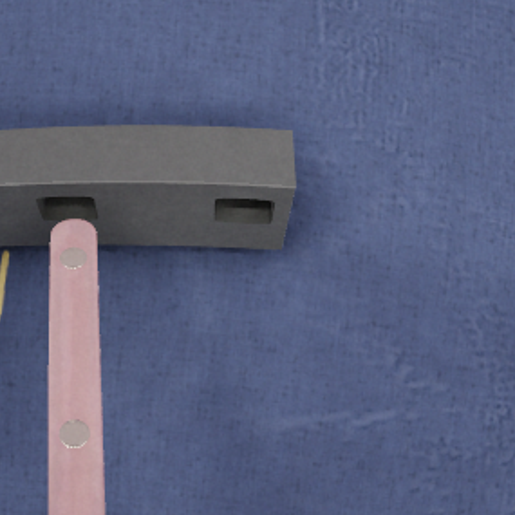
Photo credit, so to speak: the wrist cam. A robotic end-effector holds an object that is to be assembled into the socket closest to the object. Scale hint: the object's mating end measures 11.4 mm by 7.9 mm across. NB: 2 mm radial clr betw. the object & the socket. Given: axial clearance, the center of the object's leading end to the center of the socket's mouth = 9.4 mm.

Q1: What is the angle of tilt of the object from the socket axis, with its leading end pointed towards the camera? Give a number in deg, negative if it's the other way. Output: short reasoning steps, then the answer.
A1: If it were straight, the object would be seen about 59° from end-on
It's seen about 50° from end-on
Its back end leans 59 - 50 = 9° closer to the camera, so its leading end points farther from the camera
Answer: -9
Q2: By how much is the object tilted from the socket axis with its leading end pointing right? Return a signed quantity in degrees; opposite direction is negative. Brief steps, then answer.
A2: Leading end at (74, 226)
50 mm back along its center line: (74, 402)
If it were straight, that would be at (56, 414)
The difference has a component of 16.9 px right
At about 4.46 px/mm, that's 16.9 / 4.46 = 3.8 mm
Its back end leans asin(3.8 / 50) = 4° that way, so its leading end points left
Answer: -4
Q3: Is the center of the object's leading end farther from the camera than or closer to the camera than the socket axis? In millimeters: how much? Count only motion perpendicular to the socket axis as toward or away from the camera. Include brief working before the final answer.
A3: Leading end at (74, 226), socket at (67, 208)
Gap along the axis ≈ 9.4 mm
Pushed straight in, it lands at (77, 196)
Its miss has a component of 13.0 px closer to the camera
Scale that way ≈ 2.04 px/mm
Offset = 13.0 / 2.04 = 6.4 mm
Answer: 6.4 mm closer
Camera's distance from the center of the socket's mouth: 19.5 cm
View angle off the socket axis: 57 degrees
